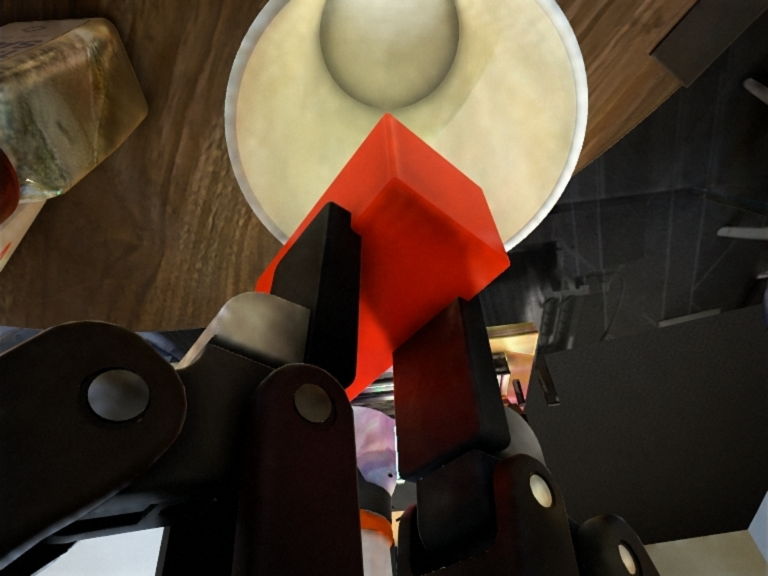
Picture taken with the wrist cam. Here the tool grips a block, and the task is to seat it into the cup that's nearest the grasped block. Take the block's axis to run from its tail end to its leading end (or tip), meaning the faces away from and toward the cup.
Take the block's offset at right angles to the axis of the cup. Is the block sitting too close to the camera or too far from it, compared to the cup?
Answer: Too far

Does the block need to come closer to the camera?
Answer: Yes.

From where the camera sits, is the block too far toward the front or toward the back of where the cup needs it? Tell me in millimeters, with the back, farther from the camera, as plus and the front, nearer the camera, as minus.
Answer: +15.3 mm

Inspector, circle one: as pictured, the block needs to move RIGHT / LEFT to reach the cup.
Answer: Right

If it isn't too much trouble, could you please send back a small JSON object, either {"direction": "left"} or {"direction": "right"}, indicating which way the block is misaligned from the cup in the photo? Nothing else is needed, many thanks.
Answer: {"direction": "left"}

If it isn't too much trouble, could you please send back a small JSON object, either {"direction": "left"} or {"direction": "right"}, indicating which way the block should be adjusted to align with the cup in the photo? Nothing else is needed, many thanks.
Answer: {"direction": "right"}
